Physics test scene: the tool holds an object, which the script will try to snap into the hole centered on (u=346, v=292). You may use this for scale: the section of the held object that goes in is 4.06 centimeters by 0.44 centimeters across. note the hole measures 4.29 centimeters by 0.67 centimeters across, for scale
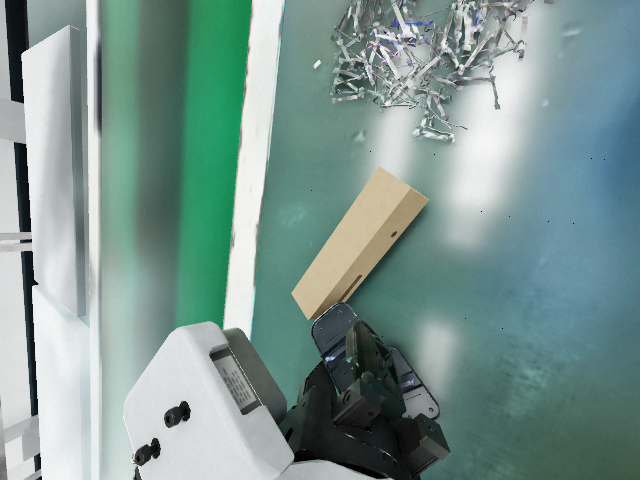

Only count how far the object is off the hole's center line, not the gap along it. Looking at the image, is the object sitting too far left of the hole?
Yes
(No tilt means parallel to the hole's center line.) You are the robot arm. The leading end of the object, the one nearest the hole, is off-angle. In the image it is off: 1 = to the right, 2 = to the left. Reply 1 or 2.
1
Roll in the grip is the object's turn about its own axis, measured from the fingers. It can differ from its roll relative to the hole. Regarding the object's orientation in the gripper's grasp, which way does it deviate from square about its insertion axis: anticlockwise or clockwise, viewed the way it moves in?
Clockwise
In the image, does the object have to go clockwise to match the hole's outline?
No.
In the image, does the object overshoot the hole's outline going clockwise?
Yes.
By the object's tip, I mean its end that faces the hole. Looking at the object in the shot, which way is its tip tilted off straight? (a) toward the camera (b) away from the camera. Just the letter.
b
